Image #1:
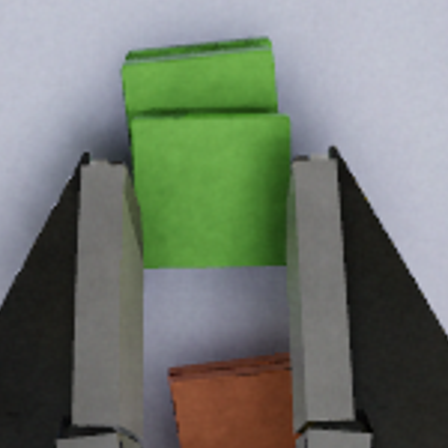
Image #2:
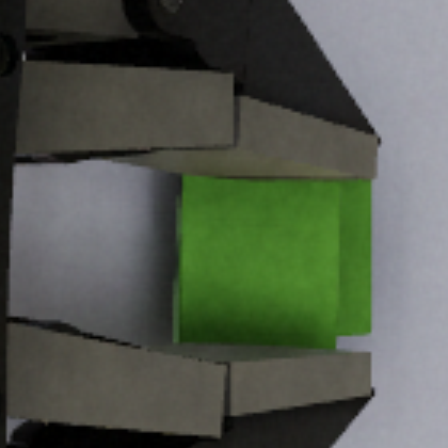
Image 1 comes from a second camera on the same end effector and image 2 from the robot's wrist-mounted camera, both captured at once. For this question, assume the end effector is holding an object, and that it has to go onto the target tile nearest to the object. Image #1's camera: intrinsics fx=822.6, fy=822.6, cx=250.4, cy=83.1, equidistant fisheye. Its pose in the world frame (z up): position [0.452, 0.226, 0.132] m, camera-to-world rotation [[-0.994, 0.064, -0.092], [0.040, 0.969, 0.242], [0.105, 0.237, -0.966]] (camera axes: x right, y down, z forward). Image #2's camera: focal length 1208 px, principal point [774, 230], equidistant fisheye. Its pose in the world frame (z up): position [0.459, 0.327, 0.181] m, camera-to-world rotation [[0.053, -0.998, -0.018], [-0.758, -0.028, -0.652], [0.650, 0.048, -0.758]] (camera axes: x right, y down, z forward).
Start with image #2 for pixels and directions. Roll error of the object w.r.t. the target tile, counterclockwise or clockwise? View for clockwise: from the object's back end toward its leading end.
clockwise

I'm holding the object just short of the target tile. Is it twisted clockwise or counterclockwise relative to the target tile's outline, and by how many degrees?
Clockwise, 4 degrees.

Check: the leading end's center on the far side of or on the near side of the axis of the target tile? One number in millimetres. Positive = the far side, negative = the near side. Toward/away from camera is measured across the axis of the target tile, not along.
-8

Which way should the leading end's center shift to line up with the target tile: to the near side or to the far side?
far side

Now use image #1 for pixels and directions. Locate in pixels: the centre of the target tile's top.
[204, 131]

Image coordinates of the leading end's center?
[213, 189]

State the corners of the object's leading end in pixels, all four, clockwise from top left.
[132, 115], [289, 112], [290, 259], [140, 262]

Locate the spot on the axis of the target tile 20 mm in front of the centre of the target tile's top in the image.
[211, 171]

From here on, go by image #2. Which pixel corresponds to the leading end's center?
[254, 262]

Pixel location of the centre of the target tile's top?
[297, 256]

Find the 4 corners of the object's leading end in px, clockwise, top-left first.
[178, 169], [334, 182], [329, 350], [172, 348]

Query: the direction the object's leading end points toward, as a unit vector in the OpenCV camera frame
[-0.72, 0.03, 0.70]

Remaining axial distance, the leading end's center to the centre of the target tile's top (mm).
6 mm

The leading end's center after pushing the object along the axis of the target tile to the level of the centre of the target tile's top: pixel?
[245, 260]

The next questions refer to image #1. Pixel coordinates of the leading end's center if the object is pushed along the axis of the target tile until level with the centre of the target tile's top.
[211, 178]
